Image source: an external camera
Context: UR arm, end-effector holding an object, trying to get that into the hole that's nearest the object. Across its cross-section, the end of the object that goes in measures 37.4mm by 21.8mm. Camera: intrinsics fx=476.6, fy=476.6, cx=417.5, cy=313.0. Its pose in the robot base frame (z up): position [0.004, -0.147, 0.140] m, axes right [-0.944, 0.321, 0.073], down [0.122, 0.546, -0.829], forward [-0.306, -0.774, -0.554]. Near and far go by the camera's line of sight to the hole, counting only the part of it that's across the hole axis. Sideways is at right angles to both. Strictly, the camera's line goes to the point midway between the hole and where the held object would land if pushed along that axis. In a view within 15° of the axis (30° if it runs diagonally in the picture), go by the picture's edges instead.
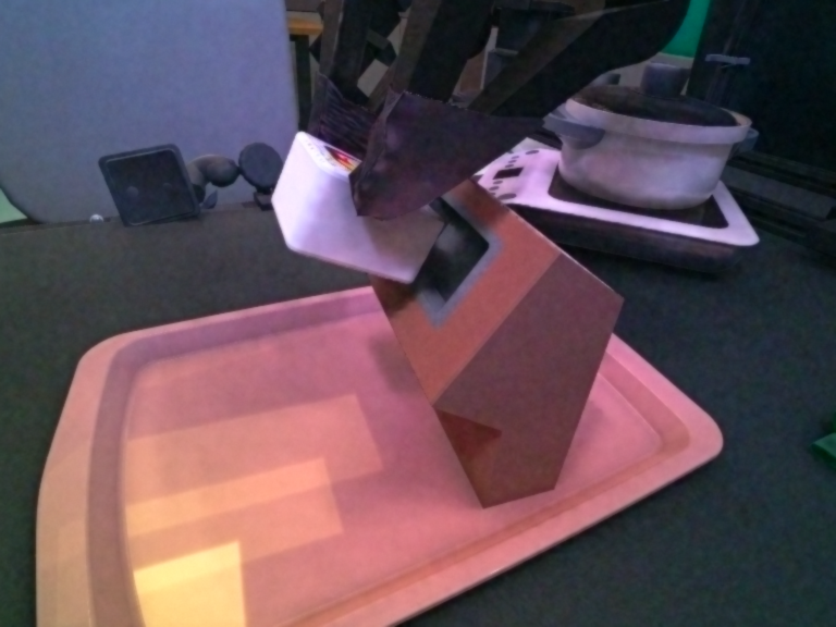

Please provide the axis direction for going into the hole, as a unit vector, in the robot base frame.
[-0.83, 0.00, -0.55]
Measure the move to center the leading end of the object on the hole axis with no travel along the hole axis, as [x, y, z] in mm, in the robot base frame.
[-0.8, 9.5, 1.3]
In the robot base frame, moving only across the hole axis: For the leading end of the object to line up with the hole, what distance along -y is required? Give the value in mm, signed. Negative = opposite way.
-9
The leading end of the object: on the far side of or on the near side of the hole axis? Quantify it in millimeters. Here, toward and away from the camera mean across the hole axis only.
Far side, 10 mm
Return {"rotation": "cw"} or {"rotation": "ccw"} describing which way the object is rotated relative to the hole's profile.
{"rotation": "ccw"}
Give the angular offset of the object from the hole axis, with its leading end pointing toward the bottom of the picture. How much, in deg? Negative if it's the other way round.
-8
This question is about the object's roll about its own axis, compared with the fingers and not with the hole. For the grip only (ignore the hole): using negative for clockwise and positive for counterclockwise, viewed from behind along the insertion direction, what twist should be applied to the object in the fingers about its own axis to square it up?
7°
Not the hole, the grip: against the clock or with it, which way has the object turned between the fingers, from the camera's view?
with
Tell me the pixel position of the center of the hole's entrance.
(437, 248)
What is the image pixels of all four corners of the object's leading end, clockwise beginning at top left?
(405, 181), (449, 222), (414, 287), (378, 237)
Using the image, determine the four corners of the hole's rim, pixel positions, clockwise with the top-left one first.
(437, 192), (491, 245), (436, 315), (395, 251)
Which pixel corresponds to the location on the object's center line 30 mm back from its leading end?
(319, 195)
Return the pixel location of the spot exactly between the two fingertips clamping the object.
(335, 198)
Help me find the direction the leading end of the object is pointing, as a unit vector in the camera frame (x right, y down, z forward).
[0.82, 0.24, 0.53]
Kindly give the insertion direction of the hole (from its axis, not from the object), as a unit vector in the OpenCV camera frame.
[0.75, 0.36, 0.56]
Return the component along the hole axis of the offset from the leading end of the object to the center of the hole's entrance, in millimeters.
6 mm
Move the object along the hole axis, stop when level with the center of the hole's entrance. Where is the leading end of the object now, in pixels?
(423, 239)
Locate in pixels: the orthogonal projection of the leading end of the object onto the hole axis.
(422, 239)
